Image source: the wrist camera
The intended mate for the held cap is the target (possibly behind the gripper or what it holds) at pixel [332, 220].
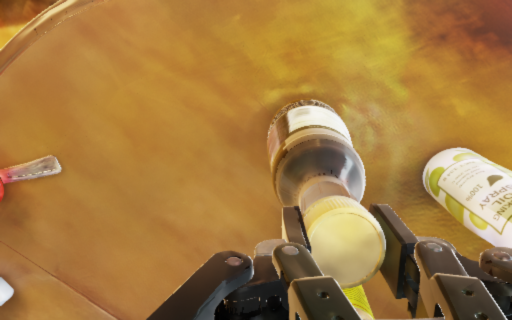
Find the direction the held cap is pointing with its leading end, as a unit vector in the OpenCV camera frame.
[0.02, -0.11, 0.99]
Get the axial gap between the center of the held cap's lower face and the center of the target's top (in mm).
7 mm
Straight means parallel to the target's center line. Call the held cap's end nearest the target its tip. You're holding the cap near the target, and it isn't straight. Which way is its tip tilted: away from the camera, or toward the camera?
away
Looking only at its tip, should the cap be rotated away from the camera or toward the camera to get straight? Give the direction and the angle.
Toward the camera, 7°
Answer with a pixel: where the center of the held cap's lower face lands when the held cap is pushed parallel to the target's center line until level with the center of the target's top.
[332, 226]
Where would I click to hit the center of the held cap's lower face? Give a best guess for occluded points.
[335, 233]
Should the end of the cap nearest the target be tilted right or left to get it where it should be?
right
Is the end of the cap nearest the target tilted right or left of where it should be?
left
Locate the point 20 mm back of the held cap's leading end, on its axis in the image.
[345, 249]
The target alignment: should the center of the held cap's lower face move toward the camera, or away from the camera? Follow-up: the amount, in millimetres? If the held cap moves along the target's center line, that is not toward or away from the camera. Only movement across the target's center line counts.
Toward, 3 mm
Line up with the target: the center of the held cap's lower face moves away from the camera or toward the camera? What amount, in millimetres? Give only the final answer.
Toward, 3 mm
